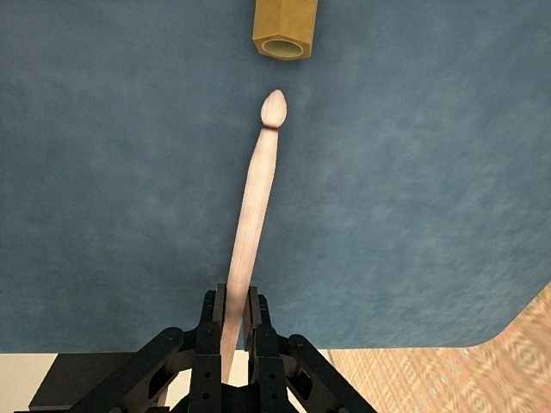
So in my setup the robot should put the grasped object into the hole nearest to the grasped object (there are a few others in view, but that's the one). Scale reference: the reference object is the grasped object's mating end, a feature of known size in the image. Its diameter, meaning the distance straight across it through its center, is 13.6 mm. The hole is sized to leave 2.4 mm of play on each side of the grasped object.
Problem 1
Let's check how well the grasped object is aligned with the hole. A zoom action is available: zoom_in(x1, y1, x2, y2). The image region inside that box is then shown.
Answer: zoom_in(180, 0, 390, 210)
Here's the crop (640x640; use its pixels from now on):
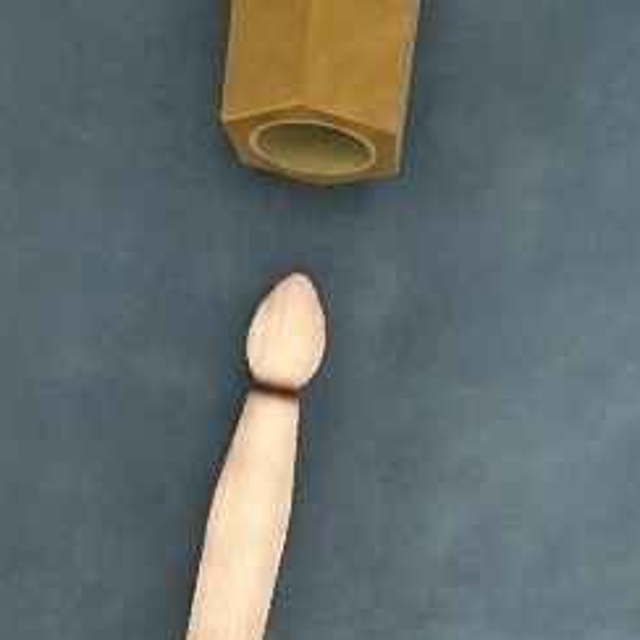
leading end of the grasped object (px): x=300, y=273
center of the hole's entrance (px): x=312, y=149
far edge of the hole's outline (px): x=310, y=171
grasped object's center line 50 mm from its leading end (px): x=245, y=549
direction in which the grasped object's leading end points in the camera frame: [0.21, -0.92, -0.33]
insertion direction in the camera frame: [0.12, -0.98, -0.17]
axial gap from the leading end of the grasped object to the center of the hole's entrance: 16.9 mm
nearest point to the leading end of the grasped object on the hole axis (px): x=299, y=260
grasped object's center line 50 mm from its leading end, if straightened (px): x=266, y=561
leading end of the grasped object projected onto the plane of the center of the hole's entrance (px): x=312, y=167
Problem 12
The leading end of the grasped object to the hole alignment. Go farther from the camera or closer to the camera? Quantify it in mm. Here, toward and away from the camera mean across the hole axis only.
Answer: closer, 7.6 mm
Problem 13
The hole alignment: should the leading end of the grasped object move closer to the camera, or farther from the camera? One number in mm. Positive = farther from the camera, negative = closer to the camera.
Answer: -7.6
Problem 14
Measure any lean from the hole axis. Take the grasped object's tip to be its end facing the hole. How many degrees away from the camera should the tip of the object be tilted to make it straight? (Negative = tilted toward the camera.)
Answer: 10°
